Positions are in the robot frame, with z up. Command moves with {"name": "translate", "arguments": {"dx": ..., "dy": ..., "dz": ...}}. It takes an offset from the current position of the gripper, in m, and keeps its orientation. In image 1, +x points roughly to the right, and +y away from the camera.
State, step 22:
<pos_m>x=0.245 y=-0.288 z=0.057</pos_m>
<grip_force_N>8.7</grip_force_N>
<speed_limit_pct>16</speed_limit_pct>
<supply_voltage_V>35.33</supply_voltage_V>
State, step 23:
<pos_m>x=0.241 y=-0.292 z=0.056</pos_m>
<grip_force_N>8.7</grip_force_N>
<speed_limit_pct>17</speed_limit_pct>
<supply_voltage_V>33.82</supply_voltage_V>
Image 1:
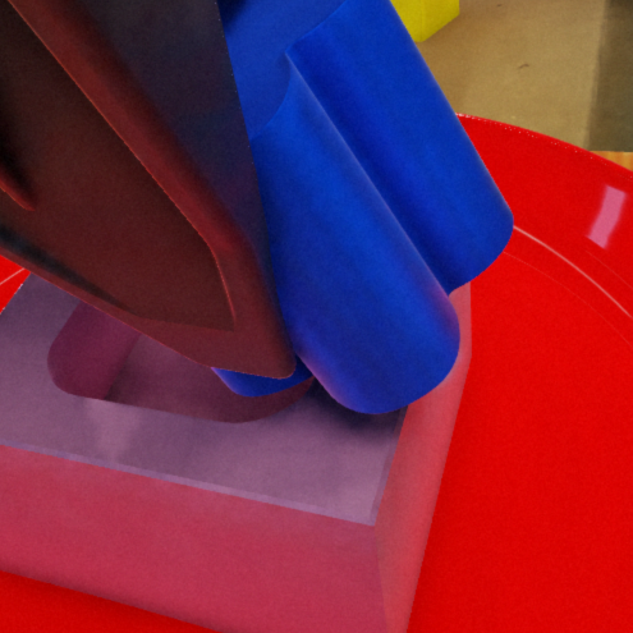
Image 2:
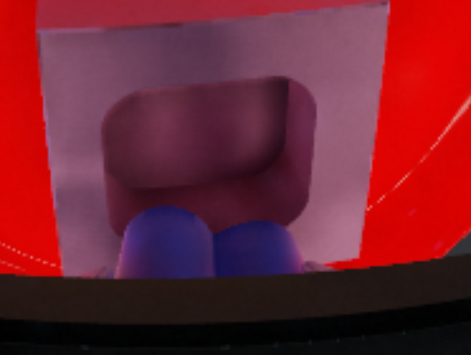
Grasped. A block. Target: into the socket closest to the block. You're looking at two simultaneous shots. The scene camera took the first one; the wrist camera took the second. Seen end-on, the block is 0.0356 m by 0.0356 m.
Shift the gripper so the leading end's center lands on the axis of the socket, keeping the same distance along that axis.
{"name": "translate", "arguments": {"dx": -0.020, "dy": 0.016, "dz": 0.000}}
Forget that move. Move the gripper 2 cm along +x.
{"name": "translate", "arguments": {"dx": 0.020, "dy": 0.000, "dz": 0.000}}
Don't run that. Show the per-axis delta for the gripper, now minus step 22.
x=-0.004 y=-0.004 z=-0.001
